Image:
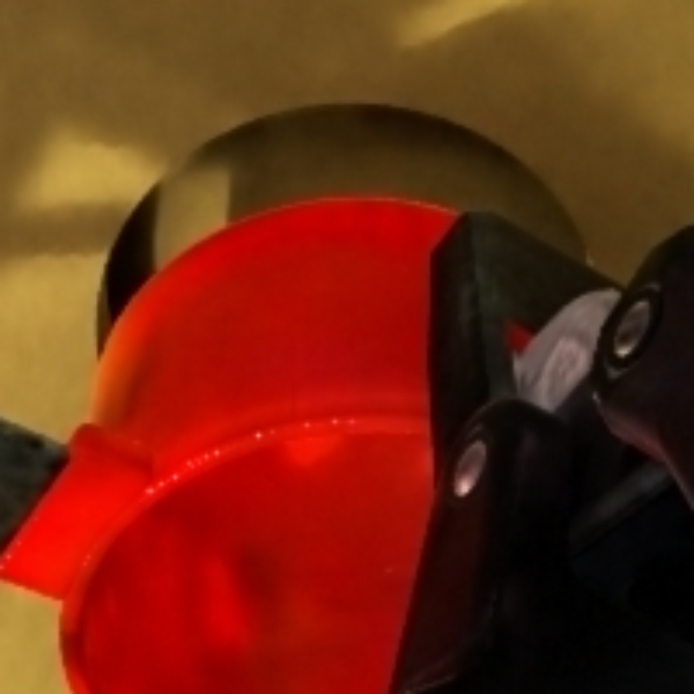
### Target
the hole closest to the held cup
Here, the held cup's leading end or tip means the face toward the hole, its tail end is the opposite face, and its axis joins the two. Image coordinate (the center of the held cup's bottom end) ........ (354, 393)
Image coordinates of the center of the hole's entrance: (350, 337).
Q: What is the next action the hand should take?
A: Swing the held cup's tail end 10 degrees toward the camera, pivoting on its leading end. Then slide it straight in.
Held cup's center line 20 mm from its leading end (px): (362, 533)
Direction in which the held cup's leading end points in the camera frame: [-0.09, -0.62, 0.78]
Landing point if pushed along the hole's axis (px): (352, 338)
